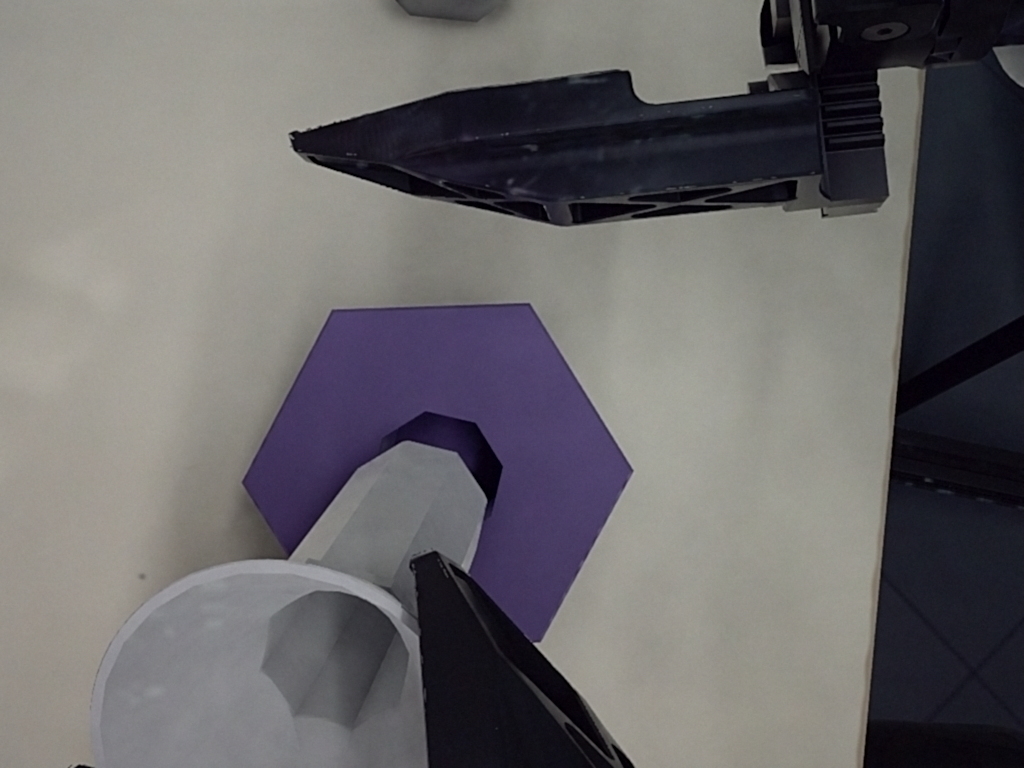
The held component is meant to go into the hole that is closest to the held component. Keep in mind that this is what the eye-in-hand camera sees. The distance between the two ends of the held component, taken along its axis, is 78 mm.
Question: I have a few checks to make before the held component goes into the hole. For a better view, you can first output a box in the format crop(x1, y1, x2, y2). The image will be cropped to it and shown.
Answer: crop(220, 278, 710, 768)
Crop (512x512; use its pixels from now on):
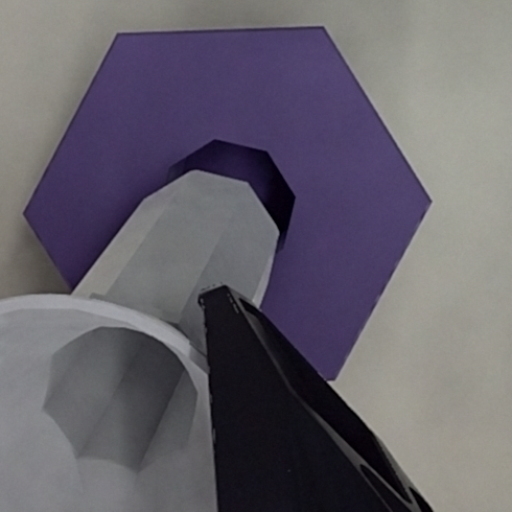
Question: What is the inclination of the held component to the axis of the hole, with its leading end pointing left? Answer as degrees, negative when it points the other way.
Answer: -5.1
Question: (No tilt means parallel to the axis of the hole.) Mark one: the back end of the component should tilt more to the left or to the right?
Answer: right
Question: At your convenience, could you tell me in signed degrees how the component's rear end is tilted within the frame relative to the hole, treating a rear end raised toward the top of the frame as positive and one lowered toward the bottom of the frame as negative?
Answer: -11.5°
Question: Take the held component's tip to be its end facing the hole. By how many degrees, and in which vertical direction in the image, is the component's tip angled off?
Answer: 11.5° up
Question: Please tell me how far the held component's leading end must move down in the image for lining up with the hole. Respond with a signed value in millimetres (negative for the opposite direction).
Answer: -2
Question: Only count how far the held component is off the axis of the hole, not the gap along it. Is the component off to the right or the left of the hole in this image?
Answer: The left
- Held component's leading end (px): (210, 233)
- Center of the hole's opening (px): (226, 208)
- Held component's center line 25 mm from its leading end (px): (178, 292)
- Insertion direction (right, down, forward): [0.02, -0.05, 1.00]
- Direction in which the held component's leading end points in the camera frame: [0.11, -0.24, 0.96]
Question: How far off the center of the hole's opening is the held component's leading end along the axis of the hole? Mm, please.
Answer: Can't tell exactly from nearly end-on: probably 9 to 31 mm. A look from the side would settle it.
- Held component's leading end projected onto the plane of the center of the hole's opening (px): (220, 219)
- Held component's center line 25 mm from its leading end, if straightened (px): (192, 259)
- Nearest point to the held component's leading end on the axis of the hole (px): (216, 221)
